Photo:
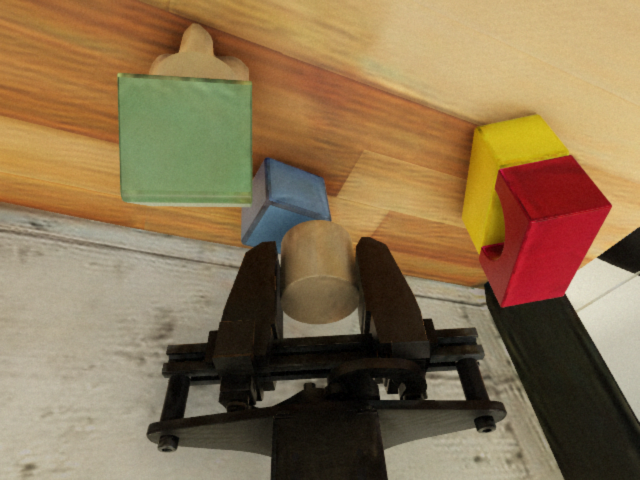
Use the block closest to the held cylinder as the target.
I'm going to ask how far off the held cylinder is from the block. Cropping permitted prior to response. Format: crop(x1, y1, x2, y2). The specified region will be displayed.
crop(180, 110, 460, 390)
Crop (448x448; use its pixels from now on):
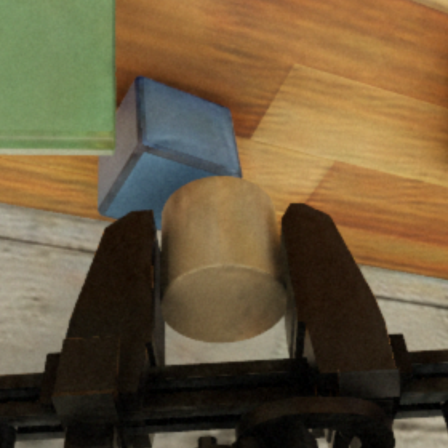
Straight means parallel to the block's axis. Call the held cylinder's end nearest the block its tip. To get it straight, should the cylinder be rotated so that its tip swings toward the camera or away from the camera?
Toward the camera
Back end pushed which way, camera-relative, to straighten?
Away from the camera.
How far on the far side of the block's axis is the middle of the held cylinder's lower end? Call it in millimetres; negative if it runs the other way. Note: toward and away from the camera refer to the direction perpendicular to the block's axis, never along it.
-1.4
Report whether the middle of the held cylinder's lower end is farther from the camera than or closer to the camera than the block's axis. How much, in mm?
1.4 mm closer
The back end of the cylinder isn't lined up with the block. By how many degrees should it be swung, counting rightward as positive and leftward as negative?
+4°
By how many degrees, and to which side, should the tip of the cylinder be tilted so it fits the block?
4° to the left
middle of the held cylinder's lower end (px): (218, 217)
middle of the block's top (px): (169, 197)
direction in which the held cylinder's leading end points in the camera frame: [-0.05, -0.70, 0.71]
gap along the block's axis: 9.9 mm
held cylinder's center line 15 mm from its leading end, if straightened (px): (225, 264)
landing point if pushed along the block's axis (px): (214, 188)
